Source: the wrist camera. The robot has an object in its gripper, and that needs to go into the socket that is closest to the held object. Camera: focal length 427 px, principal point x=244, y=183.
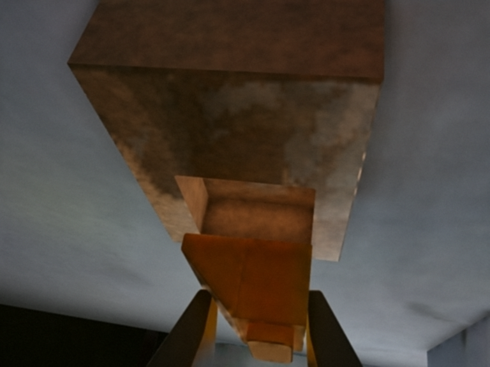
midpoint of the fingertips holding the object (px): x=267, y=295
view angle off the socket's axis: 64 degrees
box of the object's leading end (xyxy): [183, 231, 312, 285]
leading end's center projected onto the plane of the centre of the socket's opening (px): x=258, y=221
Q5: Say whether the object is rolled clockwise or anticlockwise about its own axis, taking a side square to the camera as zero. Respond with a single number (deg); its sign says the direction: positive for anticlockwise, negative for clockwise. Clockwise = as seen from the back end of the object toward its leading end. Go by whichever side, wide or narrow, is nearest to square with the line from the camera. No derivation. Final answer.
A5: 7
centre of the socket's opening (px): x=249, y=214
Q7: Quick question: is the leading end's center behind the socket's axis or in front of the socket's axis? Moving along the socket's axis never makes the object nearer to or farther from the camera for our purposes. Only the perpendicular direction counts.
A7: behind
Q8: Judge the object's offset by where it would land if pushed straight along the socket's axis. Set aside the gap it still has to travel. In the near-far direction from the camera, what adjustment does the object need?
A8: Move it nearer the camera.
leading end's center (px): x=251, y=261
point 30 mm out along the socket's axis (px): x=229, y=321
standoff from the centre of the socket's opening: 12.4 mm
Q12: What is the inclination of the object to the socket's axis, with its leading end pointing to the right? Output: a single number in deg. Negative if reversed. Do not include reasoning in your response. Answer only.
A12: -1
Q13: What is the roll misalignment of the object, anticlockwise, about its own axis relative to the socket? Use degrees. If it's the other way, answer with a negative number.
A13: -1
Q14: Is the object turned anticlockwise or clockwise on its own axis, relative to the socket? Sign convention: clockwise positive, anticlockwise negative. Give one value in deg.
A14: 1
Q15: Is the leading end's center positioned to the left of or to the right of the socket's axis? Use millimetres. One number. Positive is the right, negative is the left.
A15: 2.9
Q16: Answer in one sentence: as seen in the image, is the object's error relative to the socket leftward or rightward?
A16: Its error is rightward.
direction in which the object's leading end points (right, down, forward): [0.14, -0.85, 0.50]
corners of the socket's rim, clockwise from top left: x=173, y=175, x=315, y=188, x=310, y=247, x=200, y=234
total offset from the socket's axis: 4.2 mm
